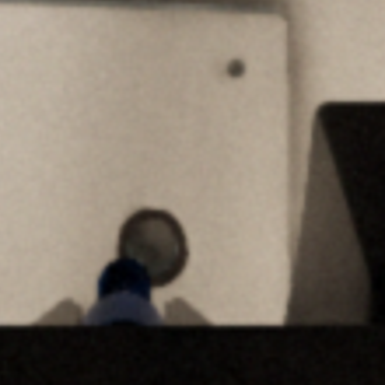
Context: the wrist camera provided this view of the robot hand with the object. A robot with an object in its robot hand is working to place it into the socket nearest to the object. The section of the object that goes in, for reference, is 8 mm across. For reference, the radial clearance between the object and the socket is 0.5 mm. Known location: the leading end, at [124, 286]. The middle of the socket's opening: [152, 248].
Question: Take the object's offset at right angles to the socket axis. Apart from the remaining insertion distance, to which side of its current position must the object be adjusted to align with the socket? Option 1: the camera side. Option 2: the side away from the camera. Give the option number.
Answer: 2
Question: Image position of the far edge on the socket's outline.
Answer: [151, 278]
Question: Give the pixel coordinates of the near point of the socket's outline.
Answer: [153, 218]
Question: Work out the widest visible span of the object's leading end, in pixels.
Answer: 63 px
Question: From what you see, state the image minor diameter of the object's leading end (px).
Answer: 54 px
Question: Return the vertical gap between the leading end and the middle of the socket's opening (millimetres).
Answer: 31.6 mm
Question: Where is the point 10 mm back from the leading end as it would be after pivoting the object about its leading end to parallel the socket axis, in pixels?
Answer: [122, 317]
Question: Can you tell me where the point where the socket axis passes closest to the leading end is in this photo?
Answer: [153, 333]
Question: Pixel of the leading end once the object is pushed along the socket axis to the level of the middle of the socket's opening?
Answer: [128, 210]
